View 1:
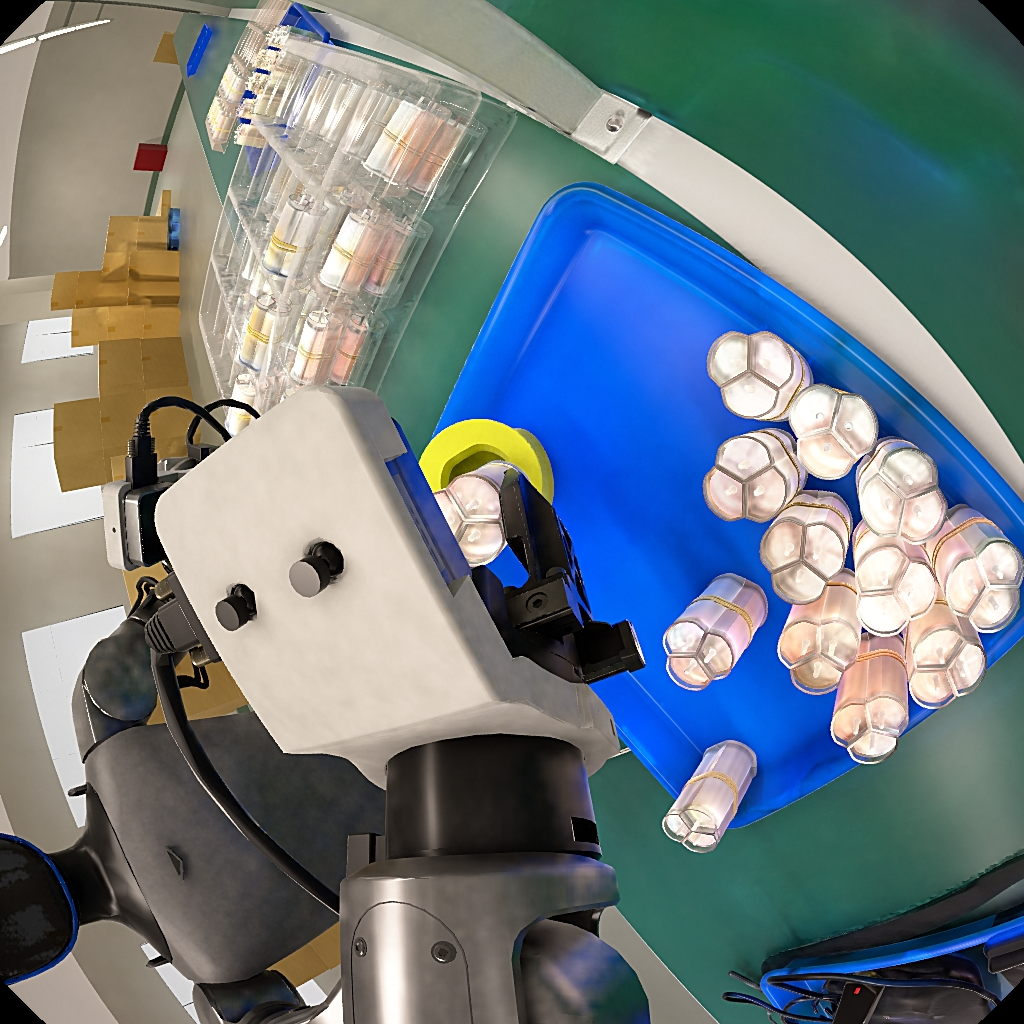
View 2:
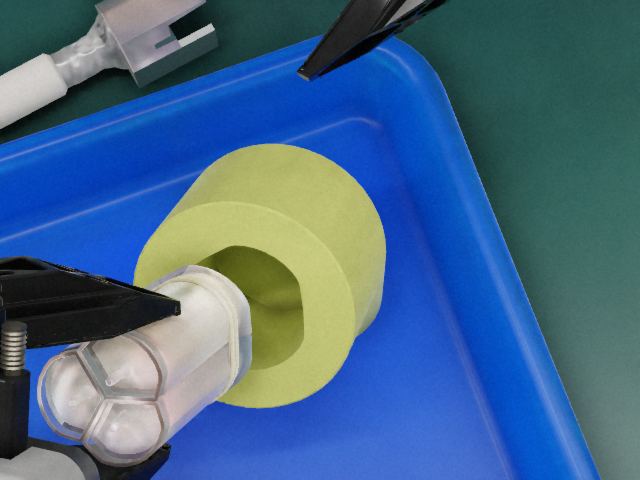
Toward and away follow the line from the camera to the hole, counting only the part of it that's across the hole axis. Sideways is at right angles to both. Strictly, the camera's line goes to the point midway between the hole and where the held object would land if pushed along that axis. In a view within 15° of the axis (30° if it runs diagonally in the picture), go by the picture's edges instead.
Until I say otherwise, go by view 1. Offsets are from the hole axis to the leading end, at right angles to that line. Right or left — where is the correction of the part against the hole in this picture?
Left

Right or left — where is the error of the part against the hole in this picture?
Right

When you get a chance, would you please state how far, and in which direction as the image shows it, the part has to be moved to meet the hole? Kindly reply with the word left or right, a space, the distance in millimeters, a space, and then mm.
left 9.2 mm

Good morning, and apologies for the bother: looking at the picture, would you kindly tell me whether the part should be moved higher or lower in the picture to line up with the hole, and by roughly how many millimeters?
Higher, by 8.9 mm

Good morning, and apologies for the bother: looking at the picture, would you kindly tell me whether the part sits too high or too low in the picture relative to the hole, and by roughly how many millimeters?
Too low, by 8.9 mm

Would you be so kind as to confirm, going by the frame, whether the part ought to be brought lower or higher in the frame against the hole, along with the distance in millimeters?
Higher, 8.9 mm

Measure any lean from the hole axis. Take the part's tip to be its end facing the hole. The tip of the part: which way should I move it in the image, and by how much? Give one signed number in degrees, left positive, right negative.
10°

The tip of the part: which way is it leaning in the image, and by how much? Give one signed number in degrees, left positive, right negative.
-10°

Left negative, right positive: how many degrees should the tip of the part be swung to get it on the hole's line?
-10°

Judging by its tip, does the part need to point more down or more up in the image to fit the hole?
down

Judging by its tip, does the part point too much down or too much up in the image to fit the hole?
up

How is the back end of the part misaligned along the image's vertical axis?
Tilted down
